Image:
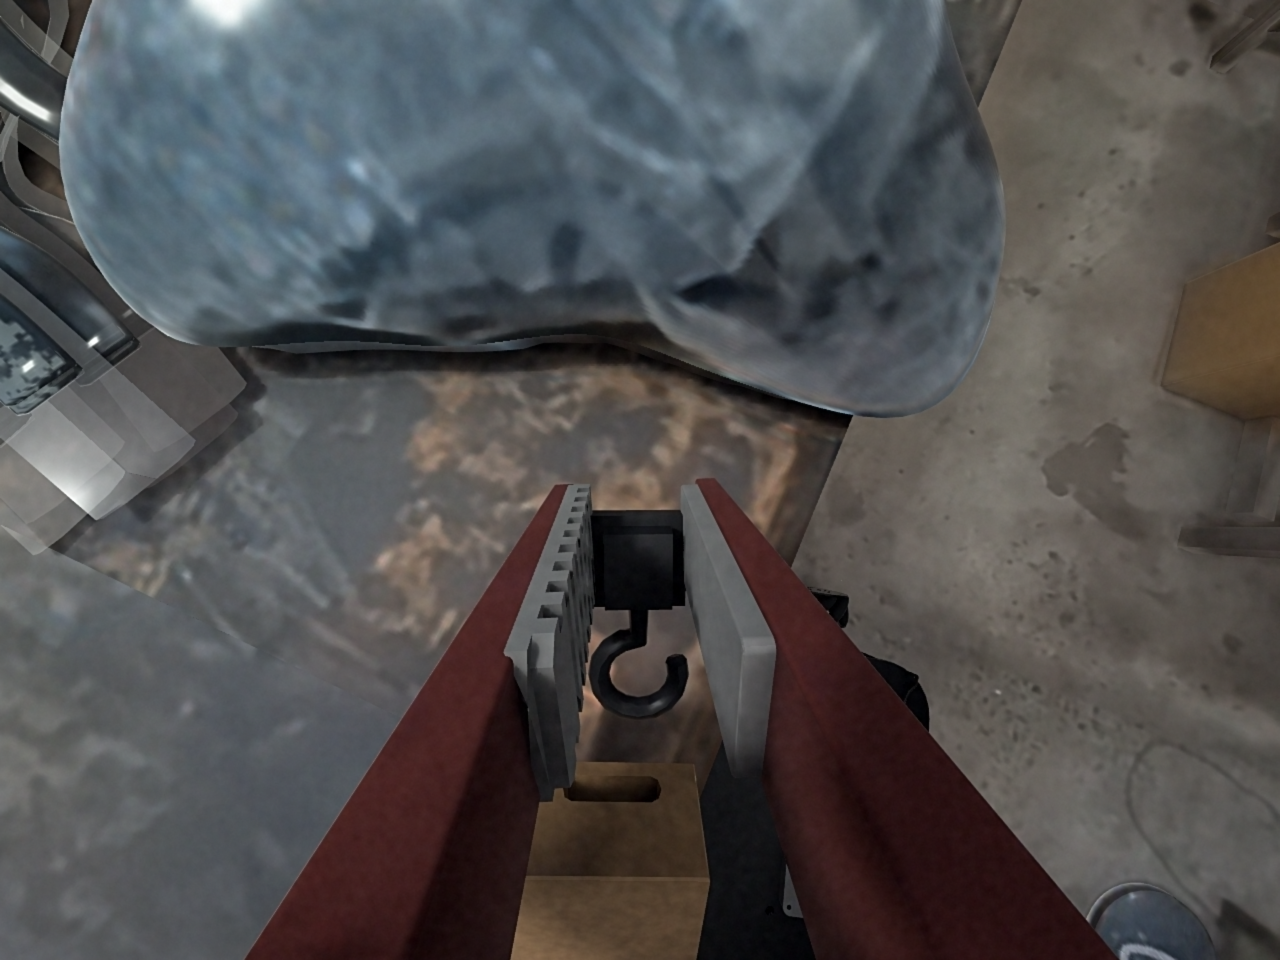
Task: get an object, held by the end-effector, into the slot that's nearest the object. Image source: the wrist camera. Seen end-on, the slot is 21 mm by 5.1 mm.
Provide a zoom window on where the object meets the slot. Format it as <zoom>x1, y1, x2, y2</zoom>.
<zoom>410, 460, 870, 920</zoom>
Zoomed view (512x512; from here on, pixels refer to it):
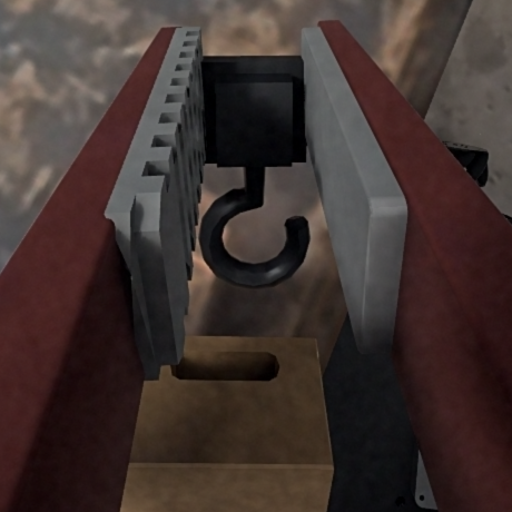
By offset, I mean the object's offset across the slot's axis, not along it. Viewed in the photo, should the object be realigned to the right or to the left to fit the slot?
Left
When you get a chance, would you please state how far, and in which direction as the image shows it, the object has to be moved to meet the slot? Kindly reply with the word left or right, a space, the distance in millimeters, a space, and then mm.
left 5 mm
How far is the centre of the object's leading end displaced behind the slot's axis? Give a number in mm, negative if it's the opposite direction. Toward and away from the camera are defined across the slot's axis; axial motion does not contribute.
3
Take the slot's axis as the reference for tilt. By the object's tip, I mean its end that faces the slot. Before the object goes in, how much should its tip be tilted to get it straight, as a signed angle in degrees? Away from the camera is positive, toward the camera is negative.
+10°
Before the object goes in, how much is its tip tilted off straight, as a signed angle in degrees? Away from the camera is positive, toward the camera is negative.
-10°
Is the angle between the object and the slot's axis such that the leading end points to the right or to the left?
right
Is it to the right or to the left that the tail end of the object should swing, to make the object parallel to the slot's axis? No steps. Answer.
right
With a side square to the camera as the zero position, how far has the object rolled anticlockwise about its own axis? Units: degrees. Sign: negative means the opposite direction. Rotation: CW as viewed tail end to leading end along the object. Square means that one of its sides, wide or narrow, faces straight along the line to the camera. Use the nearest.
1
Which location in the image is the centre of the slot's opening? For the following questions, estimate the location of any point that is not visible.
[225, 365]
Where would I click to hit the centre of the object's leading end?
[254, 286]
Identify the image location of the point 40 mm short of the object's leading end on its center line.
[253, 78]
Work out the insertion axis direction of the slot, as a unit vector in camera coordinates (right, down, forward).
[-0.04, 0.94, 0.34]
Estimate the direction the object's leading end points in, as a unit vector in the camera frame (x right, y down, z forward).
[0.00, 0.99, 0.17]
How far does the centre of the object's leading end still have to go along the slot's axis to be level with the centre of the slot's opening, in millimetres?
17 mm
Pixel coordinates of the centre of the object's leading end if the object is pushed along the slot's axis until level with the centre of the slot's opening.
[251, 349]
